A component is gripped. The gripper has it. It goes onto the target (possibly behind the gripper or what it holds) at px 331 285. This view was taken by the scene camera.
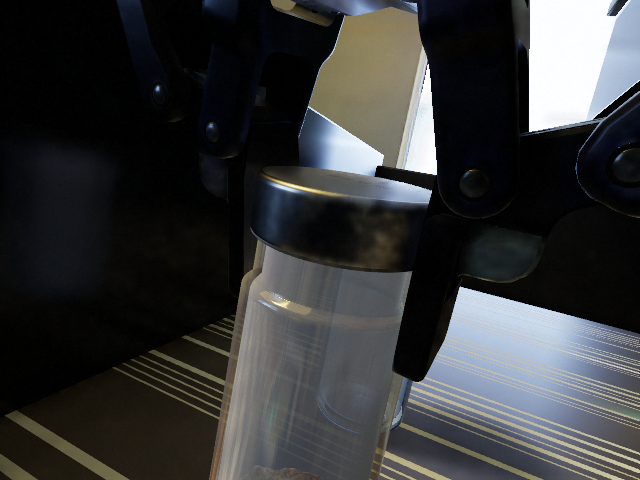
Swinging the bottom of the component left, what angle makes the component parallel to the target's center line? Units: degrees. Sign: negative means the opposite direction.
2

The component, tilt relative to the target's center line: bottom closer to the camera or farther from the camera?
farther

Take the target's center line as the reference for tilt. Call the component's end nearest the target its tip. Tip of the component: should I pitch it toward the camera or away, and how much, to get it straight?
Toward, 8°

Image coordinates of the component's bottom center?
(342, 237)

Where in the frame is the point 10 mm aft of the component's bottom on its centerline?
(349, 196)

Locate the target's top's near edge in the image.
(325, 313)

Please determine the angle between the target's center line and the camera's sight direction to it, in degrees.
75°

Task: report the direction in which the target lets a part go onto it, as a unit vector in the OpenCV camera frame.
[-0.19, 0.97, 0.15]

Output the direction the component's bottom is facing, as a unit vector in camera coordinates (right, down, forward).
[-0.15, 0.95, 0.28]

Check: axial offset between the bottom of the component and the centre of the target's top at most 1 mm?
no

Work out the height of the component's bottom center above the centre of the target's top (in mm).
12.2 mm

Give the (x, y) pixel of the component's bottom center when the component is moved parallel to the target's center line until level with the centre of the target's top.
(332, 285)

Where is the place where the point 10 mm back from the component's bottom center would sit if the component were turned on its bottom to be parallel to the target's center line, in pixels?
(350, 196)
